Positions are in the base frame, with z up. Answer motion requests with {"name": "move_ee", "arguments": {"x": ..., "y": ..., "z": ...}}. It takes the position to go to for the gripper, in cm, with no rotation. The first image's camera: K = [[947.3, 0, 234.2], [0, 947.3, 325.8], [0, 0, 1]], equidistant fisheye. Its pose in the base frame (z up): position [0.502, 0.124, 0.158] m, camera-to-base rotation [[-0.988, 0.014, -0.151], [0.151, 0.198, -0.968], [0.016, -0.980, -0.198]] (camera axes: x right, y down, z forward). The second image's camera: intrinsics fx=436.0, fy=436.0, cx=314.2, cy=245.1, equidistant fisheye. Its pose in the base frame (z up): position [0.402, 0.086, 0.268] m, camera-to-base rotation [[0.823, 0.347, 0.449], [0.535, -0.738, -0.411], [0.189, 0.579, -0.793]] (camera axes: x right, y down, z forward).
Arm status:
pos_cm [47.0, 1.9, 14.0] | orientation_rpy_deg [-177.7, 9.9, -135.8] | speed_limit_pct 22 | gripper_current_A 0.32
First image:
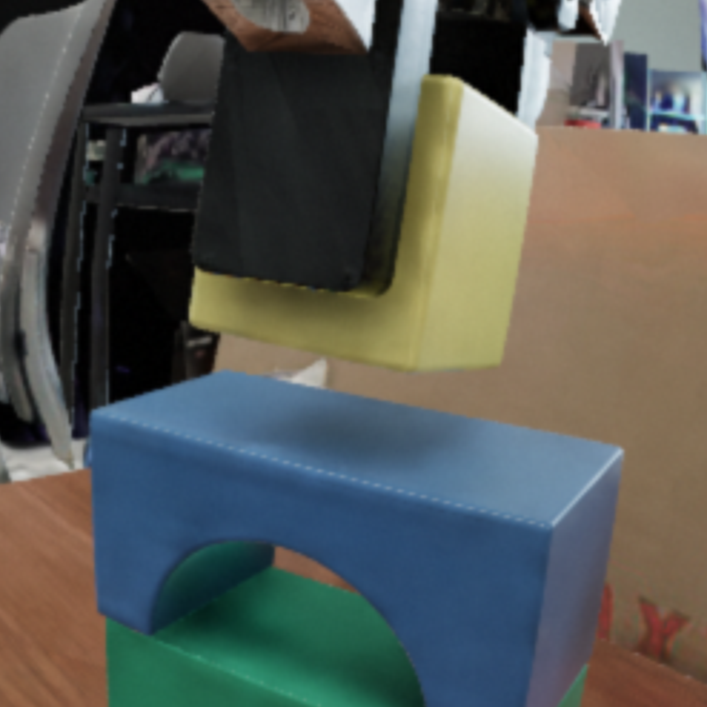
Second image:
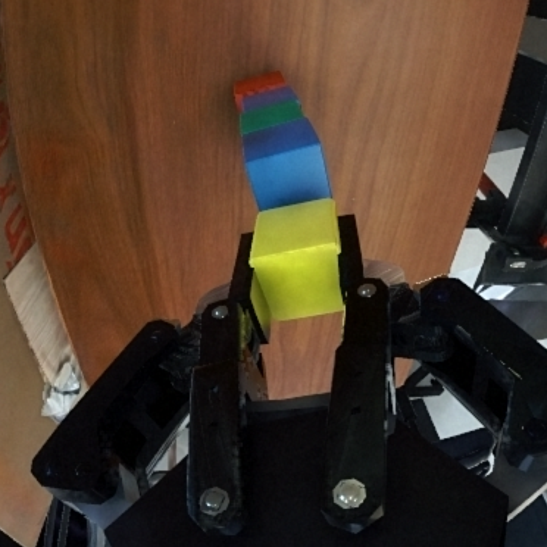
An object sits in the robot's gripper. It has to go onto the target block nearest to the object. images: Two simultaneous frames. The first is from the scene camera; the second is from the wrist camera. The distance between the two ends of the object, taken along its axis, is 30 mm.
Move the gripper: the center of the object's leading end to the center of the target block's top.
{"name": "move_ee", "arguments": {"x": 47.0, "y": 2.0, "z": 13.0}}
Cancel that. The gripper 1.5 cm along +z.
{"name": "move_ee", "arguments": {"x": 47.0, "y": 1.9, "z": 15.5}}
